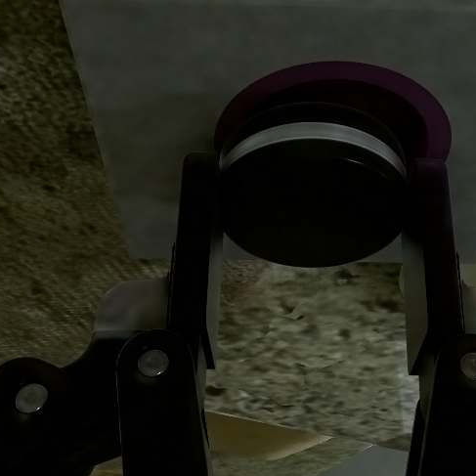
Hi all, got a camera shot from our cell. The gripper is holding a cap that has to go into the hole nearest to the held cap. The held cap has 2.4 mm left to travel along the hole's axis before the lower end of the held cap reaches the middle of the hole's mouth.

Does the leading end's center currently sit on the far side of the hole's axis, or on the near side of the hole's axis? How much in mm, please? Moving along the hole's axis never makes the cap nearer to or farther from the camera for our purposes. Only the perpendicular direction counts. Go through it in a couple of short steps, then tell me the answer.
Leading end at [312, 165], hole at [332, 148]
Gap along the axis ≈ 2.4 mm
Pushed straight in, it lands at [312, 156]
Its miss has a component of 7.8 px to the far side
Scale that way ≈ 2.98 px/mm
Offset = 7.8 / 2.98 = 2.6 mm
=> 2.6 mm to the far side
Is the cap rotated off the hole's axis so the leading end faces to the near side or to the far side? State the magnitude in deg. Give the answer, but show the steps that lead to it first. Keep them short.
Leading end at [312, 165]
10 mm back along its center line: [312, 202]
If it were straight, that would be at [312, 202]
The difference has a component of 0.3 px to the near side
At about 2.86 px/mm, that's 0.3 / 2.86 = 0.1 mm
Its rear end leans asin(0.1 / 10) = 1° that way, so its leading end points to the far side
=> 1° to the far side
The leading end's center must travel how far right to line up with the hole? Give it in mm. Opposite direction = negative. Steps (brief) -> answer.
Leading end at [312, 165], hole at [332, 148]
Gap along the axis ≈ 2.4 mm
Pushed straight in, it lands at [312, 156]
Its miss has a component of 20.5 px left
Scale that way ≈ 4.6 px/mm
Offset = 20.5 / 4.6 = 4.5 mm
=> 4.5
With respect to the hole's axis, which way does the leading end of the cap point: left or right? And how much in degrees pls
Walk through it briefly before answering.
Leading end at [312, 165]
10 mm back along its center line: [312, 202]
If it were straight, that would be at [312, 202]
The difference has a component of 0.5 px left
At about 4.8 px/mm, that's 0.5 / 4.8 = 0.1 mm
Its rear end leans asin(0.1 / 10) = 1° that way, so its leading end points right
=> 1° right
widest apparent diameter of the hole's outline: 193 px
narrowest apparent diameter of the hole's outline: 126 px
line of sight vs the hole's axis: 49°
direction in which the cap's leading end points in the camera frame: [0.00, -0.77, 0.64]
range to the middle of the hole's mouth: 16.2 cm
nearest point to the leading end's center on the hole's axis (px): [332, 157]
